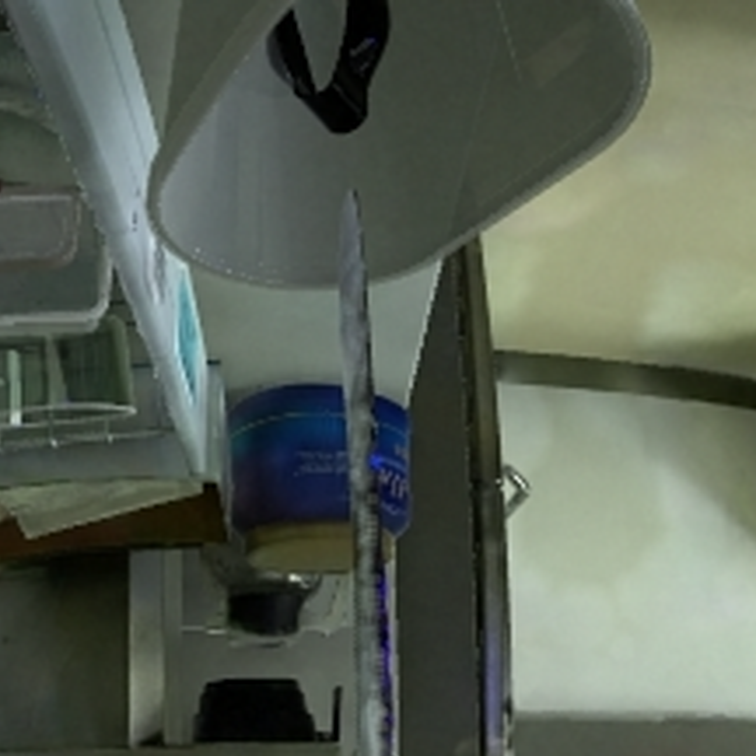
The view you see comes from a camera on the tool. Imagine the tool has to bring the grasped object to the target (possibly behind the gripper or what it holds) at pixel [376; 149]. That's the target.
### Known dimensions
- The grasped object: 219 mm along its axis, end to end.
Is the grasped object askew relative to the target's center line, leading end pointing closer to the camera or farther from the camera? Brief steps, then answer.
Leading end at (348, 194)
50 mm back along its center line: (357, 308)
If it were straight, that would be at (355, 332)
The difference has a component of 20.1 px closer to the camera
At about 1.79 px/mm, that's 20.1 / 1.79 = 11.2 mm
Its tail end leans asin(11.2 / 50) = 13° that way, so its leading end points farther from the camera
Answer: farther
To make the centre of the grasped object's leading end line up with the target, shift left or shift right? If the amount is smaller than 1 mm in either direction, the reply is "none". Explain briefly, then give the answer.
Leading end at (348, 194), target at (376, 149)
Gap along the axis ≈ 0.8 mm
Pushed straight in, it lands at (348, 191)
Its miss has a component of 30.5 px left
Scale that way ≈ 3.57 px/mm
Offset = 30.5 / 3.57 = 8.5 mm
Answer: right
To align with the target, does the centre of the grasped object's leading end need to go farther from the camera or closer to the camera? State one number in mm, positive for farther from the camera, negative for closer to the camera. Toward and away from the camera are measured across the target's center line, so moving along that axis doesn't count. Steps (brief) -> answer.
Leading end at (348, 194), target at (376, 149)
Gap along the axis ≈ 0.8 mm
Pushed straight in, it lands at (348, 191)
Its miss has a component of 42.0 px farther from the camera
Scale that way ≈ 2.08 px/mm
Offset = 42.0 / 2.08 = 20.2 mm
Answer: -20.2
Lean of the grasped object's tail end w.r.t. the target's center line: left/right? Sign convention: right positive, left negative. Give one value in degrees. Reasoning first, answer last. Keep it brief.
Leading end at (348, 194)
50 mm back along its center line: (357, 308)
If it were straight, that would be at (355, 332)
The difference has a component of 3.1 px right
At about 3.78 px/mm, that's 3.1 / 3.78 = 0.8 mm
Its tail end leans asin(0.8 / 50) = 1° that way, so its leading end points left
Answer: 1
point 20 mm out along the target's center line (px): (380, 201)
